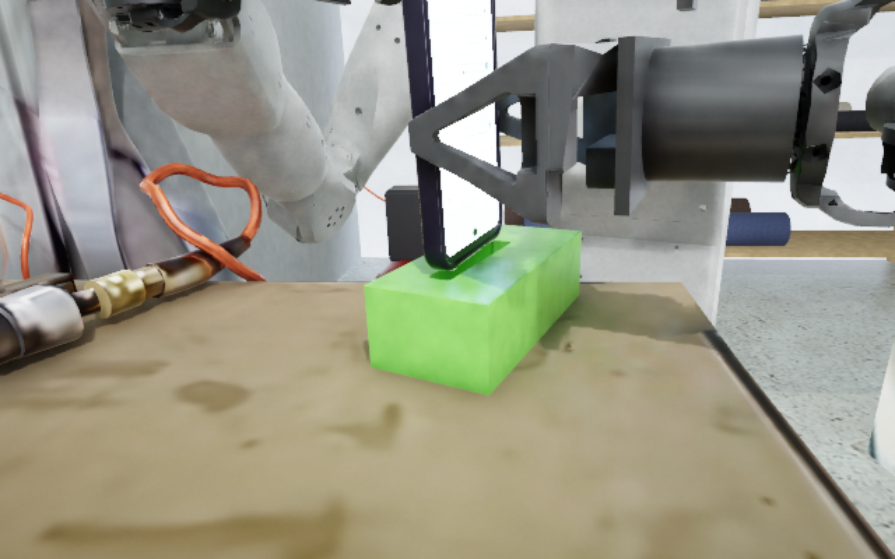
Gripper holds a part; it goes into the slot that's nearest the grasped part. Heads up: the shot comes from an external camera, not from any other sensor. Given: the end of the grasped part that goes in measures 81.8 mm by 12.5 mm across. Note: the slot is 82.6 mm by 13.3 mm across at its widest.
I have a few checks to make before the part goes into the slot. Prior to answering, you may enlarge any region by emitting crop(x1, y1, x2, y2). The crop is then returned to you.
crop(350, 0, 710, 360)
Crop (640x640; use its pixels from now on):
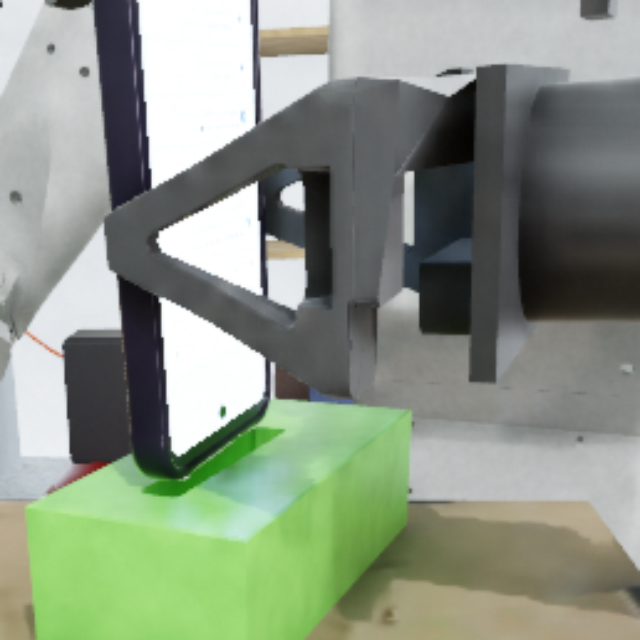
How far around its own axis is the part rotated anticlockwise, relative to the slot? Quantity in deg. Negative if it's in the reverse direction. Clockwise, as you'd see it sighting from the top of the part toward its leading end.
1
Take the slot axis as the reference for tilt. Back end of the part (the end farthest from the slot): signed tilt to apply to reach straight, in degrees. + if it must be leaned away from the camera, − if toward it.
3°
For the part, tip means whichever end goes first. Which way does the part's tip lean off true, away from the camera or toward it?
Away
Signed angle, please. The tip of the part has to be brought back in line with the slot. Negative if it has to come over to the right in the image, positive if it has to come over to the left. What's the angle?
2°
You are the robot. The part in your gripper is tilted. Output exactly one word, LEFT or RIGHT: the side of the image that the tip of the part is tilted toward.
RIGHT
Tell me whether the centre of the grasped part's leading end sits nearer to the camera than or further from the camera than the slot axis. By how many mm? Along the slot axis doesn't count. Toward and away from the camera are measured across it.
Hard to tell from this view: probably between 9.0 mm nearer and 3.0 mm further. A closer look or another angle would help.
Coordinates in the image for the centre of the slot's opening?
x=219, y=458
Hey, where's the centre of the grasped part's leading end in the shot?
x=210, y=449
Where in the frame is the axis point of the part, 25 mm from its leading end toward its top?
x=206, y=373
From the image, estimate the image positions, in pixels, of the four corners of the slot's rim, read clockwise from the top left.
x=136, y=492, x=253, y=426, x=288, y=429, x=176, y=498
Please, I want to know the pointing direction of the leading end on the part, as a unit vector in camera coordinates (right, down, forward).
[0.07, 0.93, 0.36]
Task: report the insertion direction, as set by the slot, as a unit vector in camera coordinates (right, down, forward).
[0.03, 0.95, 0.31]
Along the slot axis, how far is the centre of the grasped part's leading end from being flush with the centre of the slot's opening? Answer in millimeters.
2.6 mm
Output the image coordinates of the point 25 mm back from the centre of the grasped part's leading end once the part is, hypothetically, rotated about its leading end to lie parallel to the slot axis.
x=209, y=372
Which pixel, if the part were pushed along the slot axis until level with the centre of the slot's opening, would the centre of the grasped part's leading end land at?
x=211, y=457
